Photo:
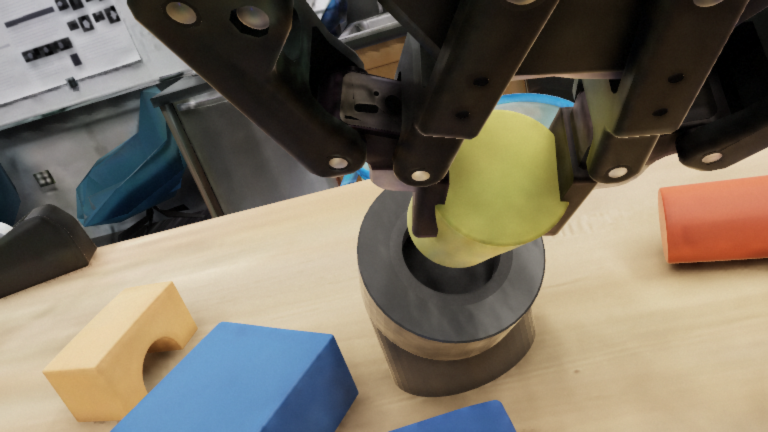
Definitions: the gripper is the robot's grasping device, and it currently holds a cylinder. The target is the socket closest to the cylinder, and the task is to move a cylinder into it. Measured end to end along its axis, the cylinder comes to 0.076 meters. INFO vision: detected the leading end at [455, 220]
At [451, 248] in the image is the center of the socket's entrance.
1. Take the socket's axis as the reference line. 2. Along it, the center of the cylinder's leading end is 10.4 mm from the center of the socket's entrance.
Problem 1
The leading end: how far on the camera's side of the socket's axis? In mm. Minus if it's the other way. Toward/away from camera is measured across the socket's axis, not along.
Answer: -8

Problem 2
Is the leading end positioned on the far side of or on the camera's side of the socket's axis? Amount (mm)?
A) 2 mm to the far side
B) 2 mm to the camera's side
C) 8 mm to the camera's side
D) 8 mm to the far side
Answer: D

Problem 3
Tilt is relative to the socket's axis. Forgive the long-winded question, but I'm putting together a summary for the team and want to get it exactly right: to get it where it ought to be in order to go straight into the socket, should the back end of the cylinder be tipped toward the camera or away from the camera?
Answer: Away

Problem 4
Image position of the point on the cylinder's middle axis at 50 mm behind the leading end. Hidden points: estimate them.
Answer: [480, 193]

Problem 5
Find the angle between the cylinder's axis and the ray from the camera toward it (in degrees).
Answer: 13°

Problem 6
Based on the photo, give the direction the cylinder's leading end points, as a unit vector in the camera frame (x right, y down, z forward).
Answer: [-0.03, 0.18, 0.98]

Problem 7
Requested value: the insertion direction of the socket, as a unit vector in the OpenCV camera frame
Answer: [-0.01, 0.42, 0.91]

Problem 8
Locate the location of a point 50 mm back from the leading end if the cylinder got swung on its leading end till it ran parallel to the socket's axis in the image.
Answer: [476, 154]

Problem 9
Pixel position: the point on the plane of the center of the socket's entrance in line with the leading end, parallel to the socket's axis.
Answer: [452, 231]
